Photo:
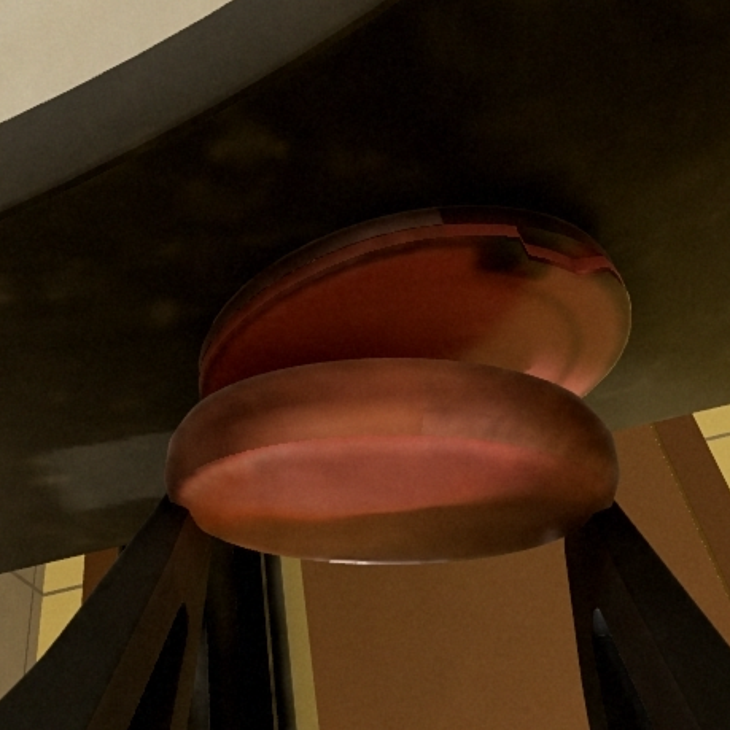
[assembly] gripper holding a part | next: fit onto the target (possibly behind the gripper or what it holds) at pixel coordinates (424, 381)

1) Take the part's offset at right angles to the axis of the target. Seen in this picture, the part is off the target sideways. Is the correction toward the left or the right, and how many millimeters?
Toward the right, 7 mm
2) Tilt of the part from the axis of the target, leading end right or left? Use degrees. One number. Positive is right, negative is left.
+12
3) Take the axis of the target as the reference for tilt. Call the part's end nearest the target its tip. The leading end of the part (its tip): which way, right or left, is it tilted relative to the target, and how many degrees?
Right, 12°
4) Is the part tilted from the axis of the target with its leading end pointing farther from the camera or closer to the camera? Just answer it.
Closer
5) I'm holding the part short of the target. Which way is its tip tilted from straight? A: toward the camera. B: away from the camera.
A
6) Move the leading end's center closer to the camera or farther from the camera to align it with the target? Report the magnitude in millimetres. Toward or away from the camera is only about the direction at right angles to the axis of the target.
Farther, 5 mm
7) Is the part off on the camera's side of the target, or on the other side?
the camera's side
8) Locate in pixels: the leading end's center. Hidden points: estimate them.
(389, 432)
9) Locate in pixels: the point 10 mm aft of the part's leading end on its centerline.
(389, 510)
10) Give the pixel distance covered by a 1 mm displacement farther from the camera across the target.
3.2
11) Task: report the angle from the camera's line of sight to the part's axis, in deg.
70 degrees
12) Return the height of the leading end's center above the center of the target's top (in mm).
9 mm
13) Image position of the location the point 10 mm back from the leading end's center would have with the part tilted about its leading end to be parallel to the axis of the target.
(404, 506)
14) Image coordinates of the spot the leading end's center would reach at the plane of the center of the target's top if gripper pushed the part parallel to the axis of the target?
(377, 375)
